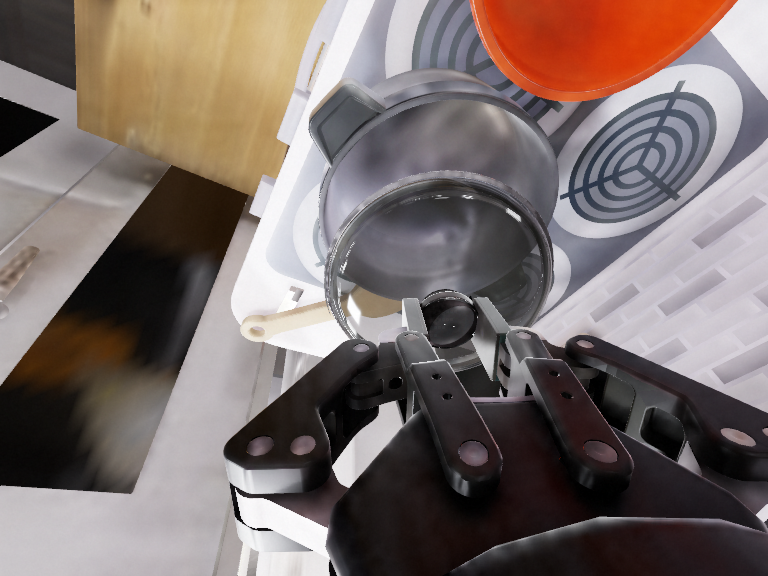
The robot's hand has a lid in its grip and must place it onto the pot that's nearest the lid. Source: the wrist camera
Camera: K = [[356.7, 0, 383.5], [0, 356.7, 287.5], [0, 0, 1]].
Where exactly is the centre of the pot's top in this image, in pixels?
(435, 221)
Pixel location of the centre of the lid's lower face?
(436, 283)
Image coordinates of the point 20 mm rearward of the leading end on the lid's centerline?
(442, 305)
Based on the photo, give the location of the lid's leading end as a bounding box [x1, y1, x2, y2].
[324, 170, 551, 365]
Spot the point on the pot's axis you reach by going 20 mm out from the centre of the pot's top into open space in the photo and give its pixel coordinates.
(442, 245)
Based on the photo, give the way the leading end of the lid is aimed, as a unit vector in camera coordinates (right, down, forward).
[-0.01, -0.54, 0.84]
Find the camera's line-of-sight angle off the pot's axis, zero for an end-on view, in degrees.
36
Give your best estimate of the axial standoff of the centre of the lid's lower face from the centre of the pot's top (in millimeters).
15.7
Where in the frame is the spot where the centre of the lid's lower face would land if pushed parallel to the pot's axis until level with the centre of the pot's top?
(431, 265)
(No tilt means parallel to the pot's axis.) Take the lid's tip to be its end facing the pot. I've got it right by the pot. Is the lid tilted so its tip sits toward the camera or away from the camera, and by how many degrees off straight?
Tip away from the camera, 13°
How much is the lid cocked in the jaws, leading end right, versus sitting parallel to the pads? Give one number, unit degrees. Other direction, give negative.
1
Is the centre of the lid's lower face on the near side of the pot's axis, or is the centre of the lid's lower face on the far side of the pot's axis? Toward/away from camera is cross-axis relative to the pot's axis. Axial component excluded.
Far side
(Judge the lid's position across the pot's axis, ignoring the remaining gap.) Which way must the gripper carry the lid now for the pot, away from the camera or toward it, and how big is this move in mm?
Toward the camera, 28.7 mm.
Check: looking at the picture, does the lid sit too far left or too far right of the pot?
Too far left
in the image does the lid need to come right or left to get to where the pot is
right
